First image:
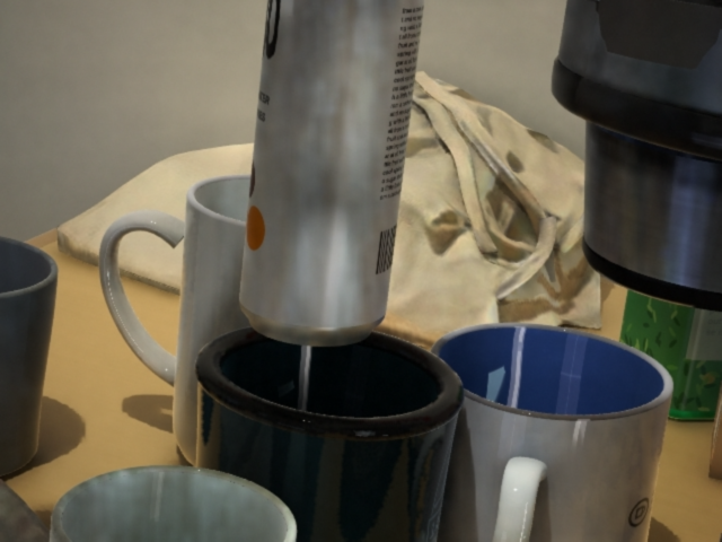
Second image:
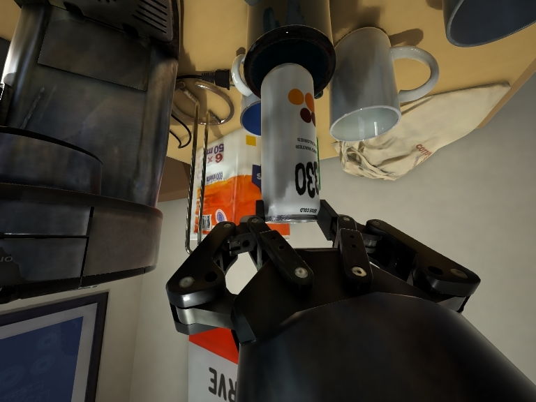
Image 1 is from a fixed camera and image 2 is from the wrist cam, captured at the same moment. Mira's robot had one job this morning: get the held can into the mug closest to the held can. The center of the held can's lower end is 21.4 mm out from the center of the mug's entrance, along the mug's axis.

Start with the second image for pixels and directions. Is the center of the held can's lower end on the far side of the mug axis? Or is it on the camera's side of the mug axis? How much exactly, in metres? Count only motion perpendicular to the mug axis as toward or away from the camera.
0.0151 m to the camera's side

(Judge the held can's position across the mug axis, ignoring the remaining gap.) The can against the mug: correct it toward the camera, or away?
away

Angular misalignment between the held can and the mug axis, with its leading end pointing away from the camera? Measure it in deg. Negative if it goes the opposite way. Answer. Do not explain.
0

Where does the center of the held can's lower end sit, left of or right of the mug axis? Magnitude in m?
0.0019 m left

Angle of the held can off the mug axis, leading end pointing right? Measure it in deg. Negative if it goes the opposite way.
-2

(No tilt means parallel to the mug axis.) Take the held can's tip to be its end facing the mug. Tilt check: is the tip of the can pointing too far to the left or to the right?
left
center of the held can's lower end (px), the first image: (310, 326)
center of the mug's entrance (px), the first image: (329, 370)
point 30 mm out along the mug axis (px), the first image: (338, 296)
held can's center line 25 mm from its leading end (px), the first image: (315, 262)
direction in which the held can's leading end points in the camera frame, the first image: [-0.09, 0.95, 0.29]
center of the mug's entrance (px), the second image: (288, 75)
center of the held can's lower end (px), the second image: (286, 81)
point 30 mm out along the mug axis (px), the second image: (288, 99)
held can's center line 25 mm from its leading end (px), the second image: (287, 102)
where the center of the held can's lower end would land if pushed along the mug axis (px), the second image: (286, 64)
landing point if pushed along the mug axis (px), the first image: (304, 379)

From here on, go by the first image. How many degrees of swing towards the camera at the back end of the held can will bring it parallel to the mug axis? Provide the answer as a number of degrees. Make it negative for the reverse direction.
1

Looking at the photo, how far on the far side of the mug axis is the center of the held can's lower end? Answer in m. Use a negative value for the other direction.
-0.0121

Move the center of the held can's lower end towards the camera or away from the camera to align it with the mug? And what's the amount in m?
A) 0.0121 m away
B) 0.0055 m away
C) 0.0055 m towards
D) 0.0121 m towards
A
